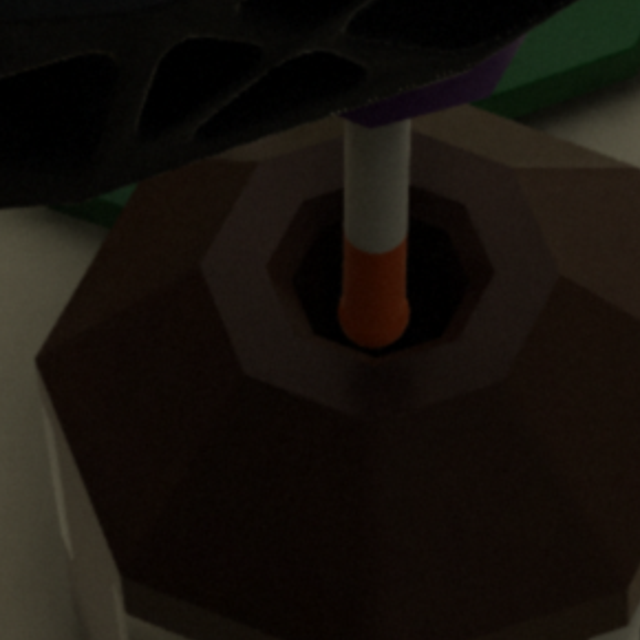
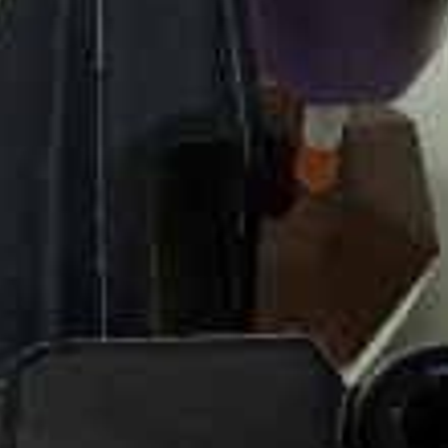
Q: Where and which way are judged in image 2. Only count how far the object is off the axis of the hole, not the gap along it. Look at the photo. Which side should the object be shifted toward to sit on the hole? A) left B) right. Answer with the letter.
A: A
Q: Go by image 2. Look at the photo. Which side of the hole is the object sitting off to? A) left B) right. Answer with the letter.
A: B
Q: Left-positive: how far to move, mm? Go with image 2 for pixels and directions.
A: 6.4 mm
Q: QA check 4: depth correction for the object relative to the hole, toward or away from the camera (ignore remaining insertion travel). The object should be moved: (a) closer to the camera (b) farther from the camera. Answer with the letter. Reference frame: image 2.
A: b
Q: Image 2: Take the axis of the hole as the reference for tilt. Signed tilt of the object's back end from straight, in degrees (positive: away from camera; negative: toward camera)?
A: +3°
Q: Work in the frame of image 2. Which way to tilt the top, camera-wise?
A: Toward the camera.
